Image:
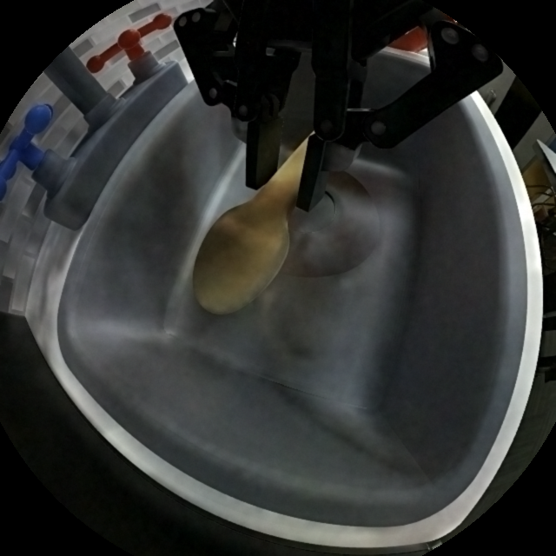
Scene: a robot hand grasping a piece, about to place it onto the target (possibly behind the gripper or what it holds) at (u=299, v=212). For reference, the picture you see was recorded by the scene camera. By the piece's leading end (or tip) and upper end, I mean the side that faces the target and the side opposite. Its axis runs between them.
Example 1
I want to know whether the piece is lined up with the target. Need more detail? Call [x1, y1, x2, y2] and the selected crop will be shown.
[90, 90, 410, 410]
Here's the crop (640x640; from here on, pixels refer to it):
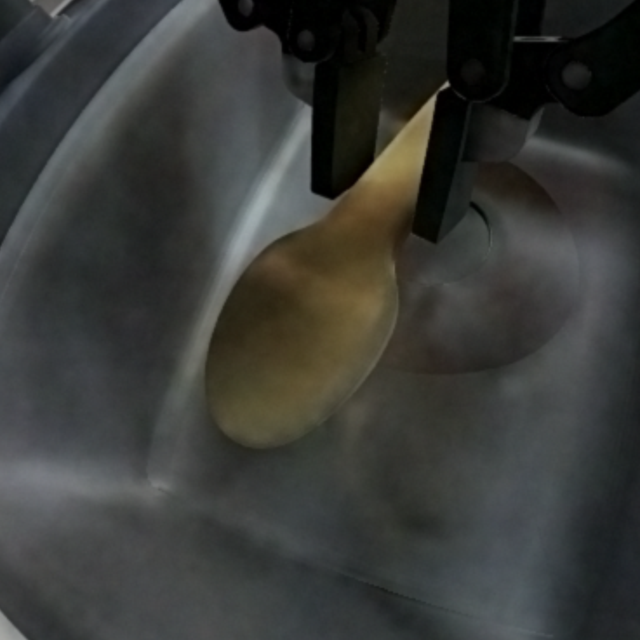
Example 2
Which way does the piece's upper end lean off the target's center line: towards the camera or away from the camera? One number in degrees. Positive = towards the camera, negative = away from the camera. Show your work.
If it were straight, the piece would be seen about 38° from end-on
It's seen about 38° from end-on
Its upper end leans 38 - 38 = 0°
Answer: 0
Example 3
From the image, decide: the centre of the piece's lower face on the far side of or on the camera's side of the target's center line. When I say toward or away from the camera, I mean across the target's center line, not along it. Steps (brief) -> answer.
Leading end at [409, 195], target at [419, 244]
Gap along the axis ≈ 20.4 mm
Pushed straight on, it lands at [415, 233]
Its miss has a component of 11.4 px away from the camera
Scale that way ≈ 2.63 px/mm
Offset = 11.4 / 2.63 = 4.3 mm
Answer: far side
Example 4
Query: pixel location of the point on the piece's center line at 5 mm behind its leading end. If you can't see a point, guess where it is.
[408, 184]
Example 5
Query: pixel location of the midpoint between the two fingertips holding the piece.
[389, 201]
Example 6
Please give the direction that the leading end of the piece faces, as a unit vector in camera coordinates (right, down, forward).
[0.14, 0.25, 0.96]
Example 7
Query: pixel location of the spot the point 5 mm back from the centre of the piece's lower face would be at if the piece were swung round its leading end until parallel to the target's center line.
[407, 184]
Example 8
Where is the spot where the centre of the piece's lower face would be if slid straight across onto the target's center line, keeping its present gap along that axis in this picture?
[414, 207]
